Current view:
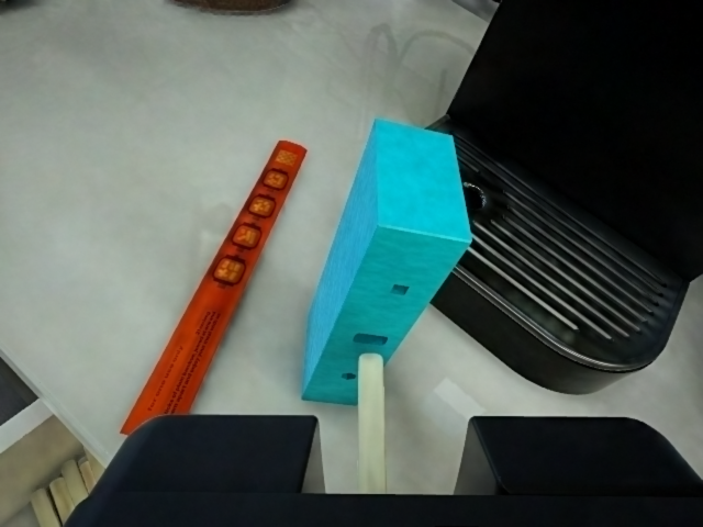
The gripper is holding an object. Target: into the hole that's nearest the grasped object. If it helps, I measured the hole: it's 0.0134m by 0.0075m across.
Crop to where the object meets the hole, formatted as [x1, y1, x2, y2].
[330, 330, 450, 450]
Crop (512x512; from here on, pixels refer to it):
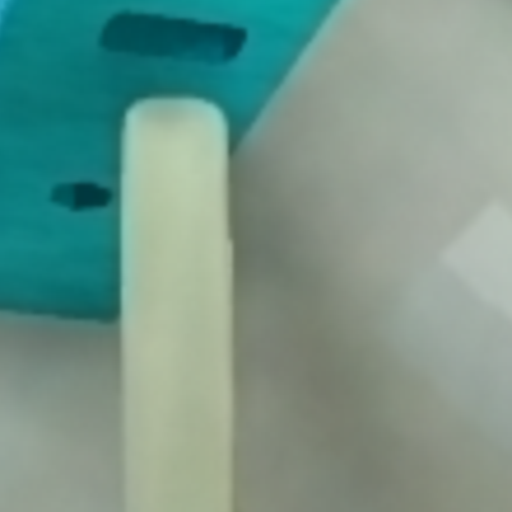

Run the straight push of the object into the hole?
No. Turn the object 14° clockwise, as seen from its rear end. Then guide it straight in.
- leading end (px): (174, 102)
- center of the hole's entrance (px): (172, 38)
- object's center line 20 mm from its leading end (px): (177, 320)
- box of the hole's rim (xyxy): [99, 12, 246, 63]
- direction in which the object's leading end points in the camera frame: [0.01, -0.80, 0.59]
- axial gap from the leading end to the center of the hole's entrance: 7 mm
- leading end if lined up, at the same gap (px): (173, 104)
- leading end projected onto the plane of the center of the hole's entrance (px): (173, 36)
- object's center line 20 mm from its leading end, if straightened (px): (177, 318)
